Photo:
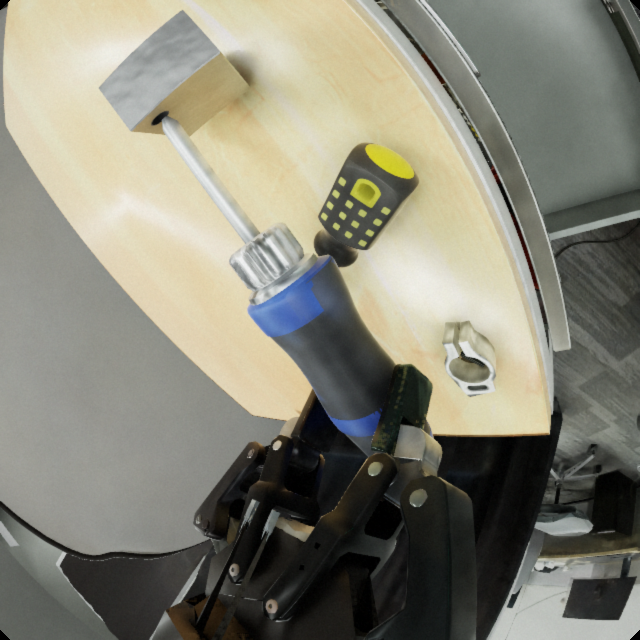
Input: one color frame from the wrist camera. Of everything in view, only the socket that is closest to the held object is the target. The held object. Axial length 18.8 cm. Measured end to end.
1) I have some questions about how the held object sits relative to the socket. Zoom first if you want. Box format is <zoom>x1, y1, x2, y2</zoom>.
<zoom>140, 90, 240, 190</zoom>
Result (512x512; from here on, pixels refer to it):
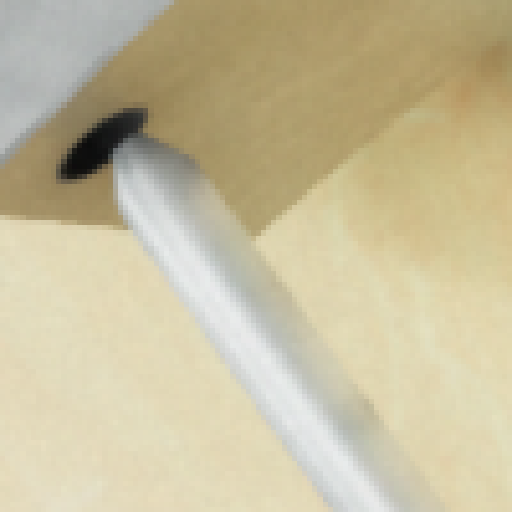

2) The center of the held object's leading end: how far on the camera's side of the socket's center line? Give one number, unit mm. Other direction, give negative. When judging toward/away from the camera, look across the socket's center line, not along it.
3.8

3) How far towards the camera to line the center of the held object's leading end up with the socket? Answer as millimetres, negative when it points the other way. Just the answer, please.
-3.8

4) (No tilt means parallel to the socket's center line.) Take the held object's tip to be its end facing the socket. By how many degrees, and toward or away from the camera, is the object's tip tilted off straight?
6 degrees, away from the camera.

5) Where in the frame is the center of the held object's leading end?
[130, 147]

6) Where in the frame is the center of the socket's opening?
[102, 144]

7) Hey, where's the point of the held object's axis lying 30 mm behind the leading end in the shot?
[342, 457]

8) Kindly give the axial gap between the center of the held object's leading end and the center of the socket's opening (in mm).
3.2 mm

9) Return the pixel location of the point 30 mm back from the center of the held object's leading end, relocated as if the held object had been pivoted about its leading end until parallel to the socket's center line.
[366, 449]

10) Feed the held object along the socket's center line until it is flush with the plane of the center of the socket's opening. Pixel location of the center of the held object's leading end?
[106, 117]
